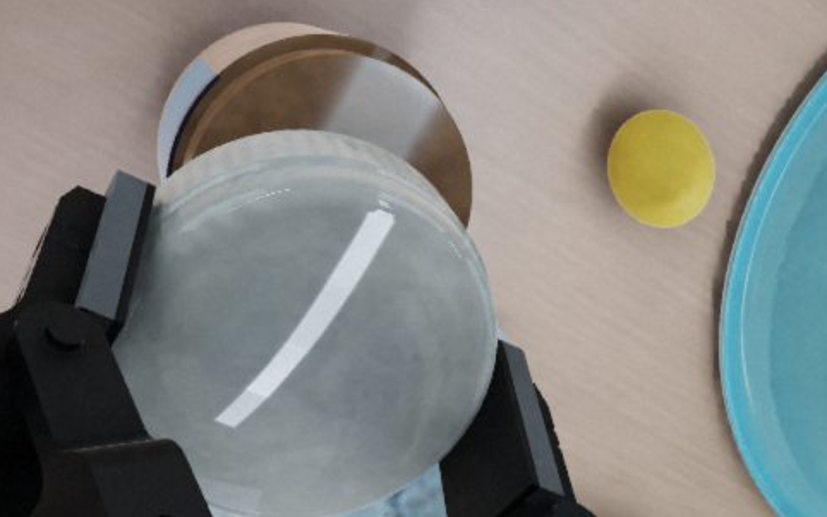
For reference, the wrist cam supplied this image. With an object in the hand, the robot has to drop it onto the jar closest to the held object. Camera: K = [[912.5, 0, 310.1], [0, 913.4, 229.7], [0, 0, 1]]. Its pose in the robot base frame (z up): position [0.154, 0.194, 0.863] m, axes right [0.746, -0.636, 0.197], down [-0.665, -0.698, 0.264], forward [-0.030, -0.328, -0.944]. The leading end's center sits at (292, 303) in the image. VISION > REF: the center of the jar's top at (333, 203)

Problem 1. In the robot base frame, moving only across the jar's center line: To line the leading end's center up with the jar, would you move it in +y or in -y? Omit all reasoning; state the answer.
+y

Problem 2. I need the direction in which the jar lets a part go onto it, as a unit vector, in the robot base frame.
[0.00, 0.00, -1.00]

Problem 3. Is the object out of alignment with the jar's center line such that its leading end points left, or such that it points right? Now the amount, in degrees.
Right, 3.7°

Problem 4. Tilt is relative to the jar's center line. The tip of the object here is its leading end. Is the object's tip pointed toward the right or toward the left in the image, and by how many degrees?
Toward the right, 3.7°

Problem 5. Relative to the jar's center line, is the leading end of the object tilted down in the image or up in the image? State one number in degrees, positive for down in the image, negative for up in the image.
-7.8

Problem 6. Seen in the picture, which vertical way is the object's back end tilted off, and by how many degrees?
Down, 7.8°

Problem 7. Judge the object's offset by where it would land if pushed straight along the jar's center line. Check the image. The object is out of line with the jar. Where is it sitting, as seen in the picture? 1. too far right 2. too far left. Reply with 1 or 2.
2

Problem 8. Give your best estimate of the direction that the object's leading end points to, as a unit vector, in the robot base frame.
[0.14, 0.06, -0.99]

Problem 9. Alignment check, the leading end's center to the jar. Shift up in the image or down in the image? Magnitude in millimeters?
Up, 14.7 mm
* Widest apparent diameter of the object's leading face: 365 px
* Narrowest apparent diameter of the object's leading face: 320 px
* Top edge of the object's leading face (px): (294, 128)
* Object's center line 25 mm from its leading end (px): (309, 373)
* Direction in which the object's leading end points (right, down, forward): [-0.13, -0.40, 0.91]
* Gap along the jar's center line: 18.9 mm
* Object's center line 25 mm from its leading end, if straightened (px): (319, 355)
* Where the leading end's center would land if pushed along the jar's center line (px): (276, 273)
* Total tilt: 8.6°
